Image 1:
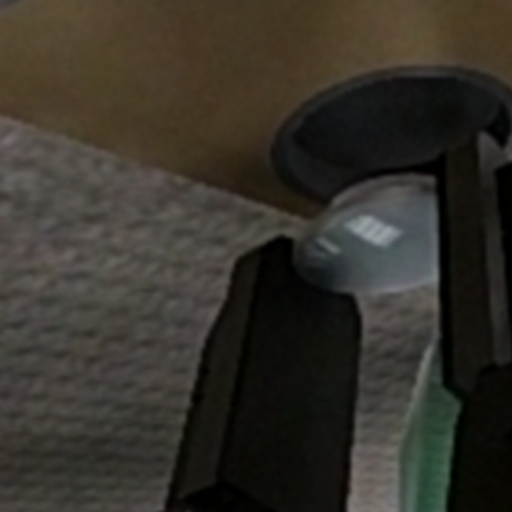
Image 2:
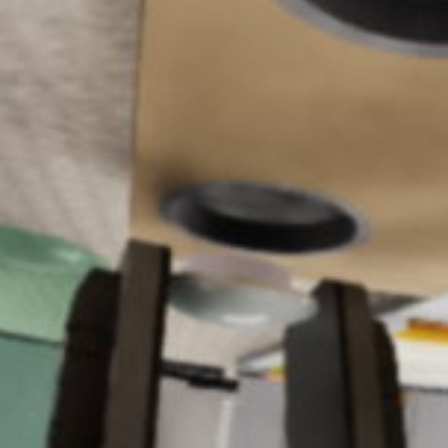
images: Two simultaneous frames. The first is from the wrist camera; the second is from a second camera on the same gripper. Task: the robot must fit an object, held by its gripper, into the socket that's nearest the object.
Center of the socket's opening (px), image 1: (402, 144)
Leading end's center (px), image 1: (390, 207)
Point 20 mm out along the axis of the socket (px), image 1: (422, 265)
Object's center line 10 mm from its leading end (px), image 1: (401, 271)
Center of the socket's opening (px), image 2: (264, 224)
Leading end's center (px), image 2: (238, 268)
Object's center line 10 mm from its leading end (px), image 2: (230, 323)
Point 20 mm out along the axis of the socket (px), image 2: (251, 332)
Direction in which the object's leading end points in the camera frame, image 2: [0.12, -0.92, 0.37]
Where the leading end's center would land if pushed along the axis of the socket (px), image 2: (244, 220)
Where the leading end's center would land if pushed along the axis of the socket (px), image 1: (383, 155)

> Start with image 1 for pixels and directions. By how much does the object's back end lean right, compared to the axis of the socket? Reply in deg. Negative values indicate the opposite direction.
1.1

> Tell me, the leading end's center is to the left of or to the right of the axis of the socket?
Left

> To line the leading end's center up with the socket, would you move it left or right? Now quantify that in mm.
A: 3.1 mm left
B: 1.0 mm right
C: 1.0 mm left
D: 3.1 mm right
D

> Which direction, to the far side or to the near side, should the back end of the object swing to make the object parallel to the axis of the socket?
Near side

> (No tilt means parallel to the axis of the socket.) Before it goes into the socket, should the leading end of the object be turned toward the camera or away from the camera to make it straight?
away

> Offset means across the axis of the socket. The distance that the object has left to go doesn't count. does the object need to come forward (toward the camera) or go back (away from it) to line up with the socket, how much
forward, 2.1 mm
